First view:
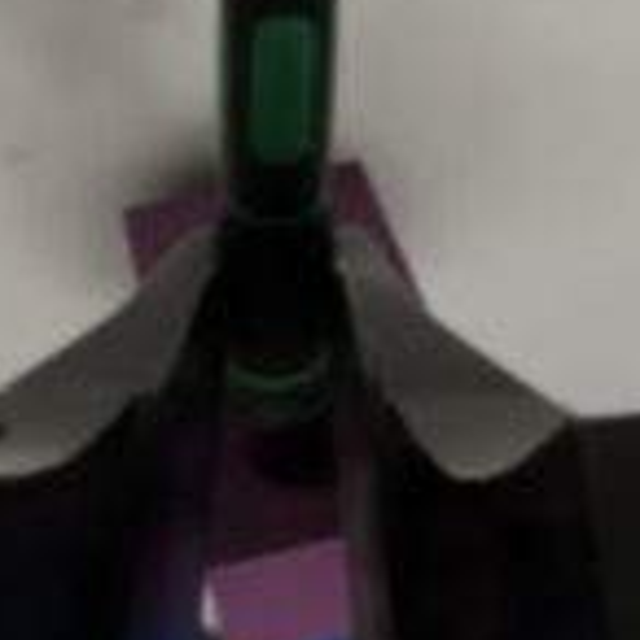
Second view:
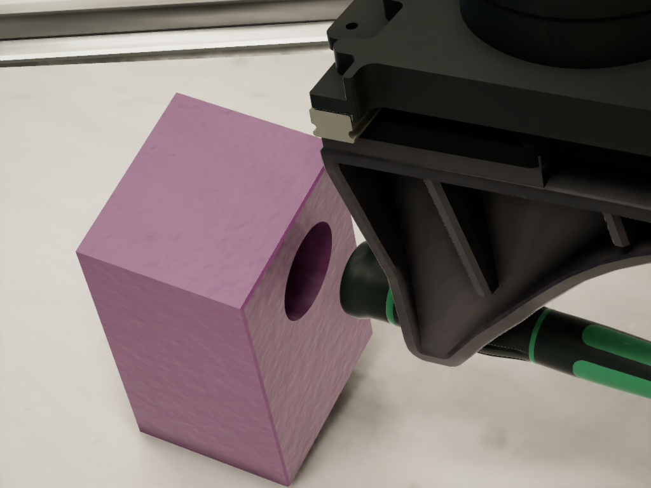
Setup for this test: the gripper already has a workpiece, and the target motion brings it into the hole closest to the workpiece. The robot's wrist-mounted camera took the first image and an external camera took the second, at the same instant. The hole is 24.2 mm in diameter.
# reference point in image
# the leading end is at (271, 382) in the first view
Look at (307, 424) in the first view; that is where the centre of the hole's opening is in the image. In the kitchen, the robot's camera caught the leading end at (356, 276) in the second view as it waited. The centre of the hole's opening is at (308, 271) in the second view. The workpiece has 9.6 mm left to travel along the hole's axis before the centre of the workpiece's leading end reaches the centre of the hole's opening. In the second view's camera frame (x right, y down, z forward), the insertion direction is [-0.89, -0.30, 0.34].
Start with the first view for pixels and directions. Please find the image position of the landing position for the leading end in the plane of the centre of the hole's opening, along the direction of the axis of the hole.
(275, 415)
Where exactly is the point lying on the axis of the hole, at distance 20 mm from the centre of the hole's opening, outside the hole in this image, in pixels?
(303, 352)
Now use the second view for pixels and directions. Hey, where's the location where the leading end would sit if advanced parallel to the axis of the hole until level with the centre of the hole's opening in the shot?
(319, 263)
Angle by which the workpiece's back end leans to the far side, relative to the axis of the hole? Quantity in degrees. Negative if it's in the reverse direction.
-6
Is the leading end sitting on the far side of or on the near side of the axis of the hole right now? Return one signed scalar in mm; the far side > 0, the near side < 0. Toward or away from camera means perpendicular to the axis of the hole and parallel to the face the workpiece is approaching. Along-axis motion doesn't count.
5
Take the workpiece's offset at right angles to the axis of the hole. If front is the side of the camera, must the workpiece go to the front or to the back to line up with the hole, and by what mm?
To the front, 5 mm.
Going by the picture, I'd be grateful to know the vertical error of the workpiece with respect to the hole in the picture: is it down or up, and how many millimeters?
Up, 3 mm
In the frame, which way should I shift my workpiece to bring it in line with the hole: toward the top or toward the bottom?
bottom
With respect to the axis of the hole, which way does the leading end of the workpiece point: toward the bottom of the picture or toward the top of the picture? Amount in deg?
down, 1°
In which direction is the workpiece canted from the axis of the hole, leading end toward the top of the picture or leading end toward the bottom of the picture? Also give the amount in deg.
down, 1°
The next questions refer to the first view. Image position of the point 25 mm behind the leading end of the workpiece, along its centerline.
(273, 292)
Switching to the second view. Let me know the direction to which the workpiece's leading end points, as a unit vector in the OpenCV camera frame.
[-0.86, -0.27, 0.43]
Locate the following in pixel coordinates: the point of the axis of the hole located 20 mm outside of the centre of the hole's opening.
(386, 297)
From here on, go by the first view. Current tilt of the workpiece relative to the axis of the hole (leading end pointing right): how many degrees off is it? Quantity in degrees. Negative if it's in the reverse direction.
-3
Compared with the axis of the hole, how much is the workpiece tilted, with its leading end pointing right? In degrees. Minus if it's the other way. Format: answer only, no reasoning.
-3
